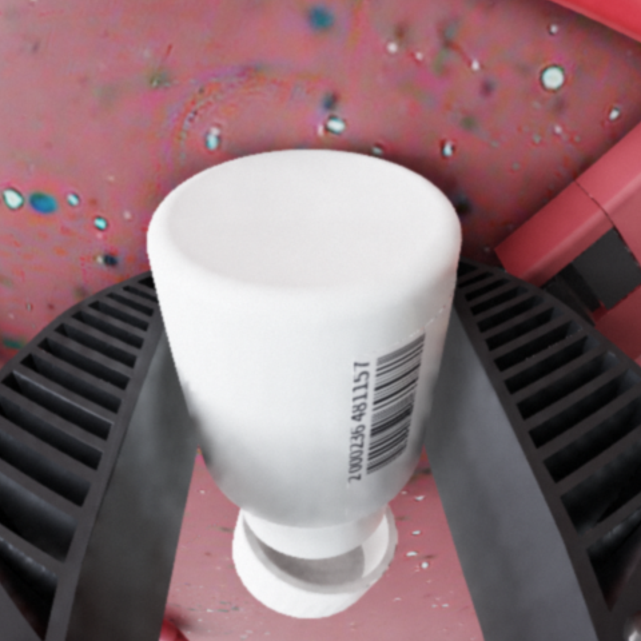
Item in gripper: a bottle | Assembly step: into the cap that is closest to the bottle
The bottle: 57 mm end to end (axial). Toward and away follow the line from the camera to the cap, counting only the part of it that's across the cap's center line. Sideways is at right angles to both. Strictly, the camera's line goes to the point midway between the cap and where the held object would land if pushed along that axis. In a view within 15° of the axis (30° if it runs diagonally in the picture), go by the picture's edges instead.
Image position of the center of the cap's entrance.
[321, 522]
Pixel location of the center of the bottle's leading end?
[313, 493]
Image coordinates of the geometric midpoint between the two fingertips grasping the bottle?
[307, 321]
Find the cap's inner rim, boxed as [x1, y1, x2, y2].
[251, 465, 388, 586]
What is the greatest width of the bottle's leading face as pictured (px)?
146
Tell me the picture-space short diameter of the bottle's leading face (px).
122
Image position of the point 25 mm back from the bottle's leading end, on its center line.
[309, 405]
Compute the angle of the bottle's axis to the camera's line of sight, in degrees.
31
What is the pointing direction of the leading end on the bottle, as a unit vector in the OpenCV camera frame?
[-0.01, 0.84, 0.54]
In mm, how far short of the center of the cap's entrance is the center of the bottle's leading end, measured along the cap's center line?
6.9 mm
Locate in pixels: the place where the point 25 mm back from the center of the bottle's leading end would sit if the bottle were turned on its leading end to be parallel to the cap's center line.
[356, 406]
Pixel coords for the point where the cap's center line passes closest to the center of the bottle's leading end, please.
[331, 505]
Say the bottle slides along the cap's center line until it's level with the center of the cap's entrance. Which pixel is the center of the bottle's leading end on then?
[304, 511]
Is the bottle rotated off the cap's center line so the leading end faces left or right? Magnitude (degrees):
14° right
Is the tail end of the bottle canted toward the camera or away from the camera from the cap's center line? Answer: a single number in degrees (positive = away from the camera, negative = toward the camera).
-8
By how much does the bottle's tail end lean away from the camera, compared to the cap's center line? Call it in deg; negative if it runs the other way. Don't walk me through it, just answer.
-8
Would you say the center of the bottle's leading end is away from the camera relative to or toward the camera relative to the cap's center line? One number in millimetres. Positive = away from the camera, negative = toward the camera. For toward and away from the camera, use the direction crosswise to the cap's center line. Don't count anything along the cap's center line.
0.6
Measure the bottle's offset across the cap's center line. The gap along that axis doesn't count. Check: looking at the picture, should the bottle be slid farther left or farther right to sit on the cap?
Farther right
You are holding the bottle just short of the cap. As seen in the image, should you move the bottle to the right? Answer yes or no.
Yes
